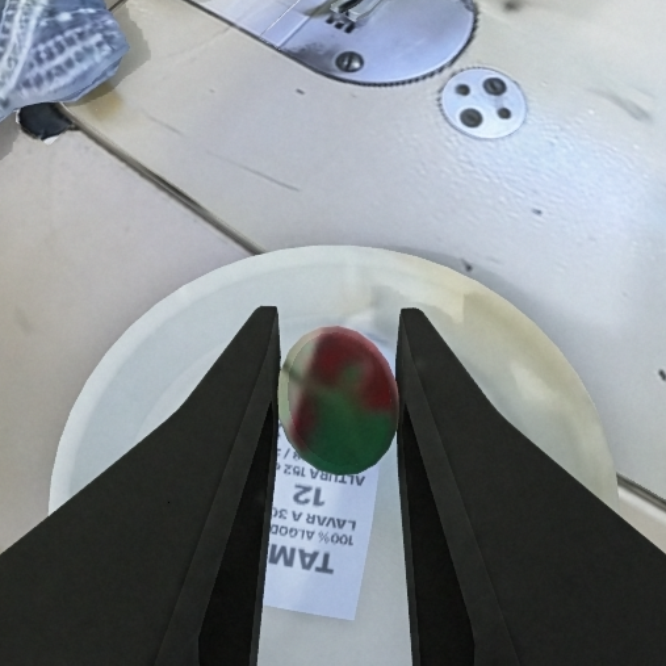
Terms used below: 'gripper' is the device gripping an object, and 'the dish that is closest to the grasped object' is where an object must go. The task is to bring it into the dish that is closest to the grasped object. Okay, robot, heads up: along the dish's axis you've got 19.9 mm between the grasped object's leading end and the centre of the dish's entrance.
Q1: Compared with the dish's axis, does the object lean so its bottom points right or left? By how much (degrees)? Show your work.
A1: Bottom at [337, 403]
10 mm back along its center line: [336, 397]
If it were straight, that would be at [337, 389]
The difference has a component of 0.9 px left
At about 6.74 px/mm, that's 0.9 / 6.74 = 0.1 mm
Its upper end leans asin(0.1 / 10) = 1° that way, so its bottom points right
Answer: Right, 1°

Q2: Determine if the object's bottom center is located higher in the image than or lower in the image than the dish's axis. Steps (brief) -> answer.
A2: Bottom at [337, 403], dish at [334, 510]
Gap along the axis ≈ 19.9 mm
Pushed straight in, it lands at [335, 426]
Its miss has a component of 84.5 px up in the image
Scale that way ≈ 5.18 px/mm
Offset = 84.5 / 5.18 = 16.3 mm
Answer: Higher

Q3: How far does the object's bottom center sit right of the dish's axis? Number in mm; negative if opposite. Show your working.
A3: Bottom at [337, 403], dish at [334, 510]
Gap along the axis ≈ 19.9 mm
Pushed straight in, it lands at [335, 426]
Its miss has a component of 1.1 px right
Scale that way ≈ 5.4 px/mm
Offset = 1.1 / 5.4 = 0.2 mm
Answer: +0.2
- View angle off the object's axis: 6°
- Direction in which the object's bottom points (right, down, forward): [0.01, 0.43, 0.90]
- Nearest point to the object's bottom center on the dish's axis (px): [335, 502]
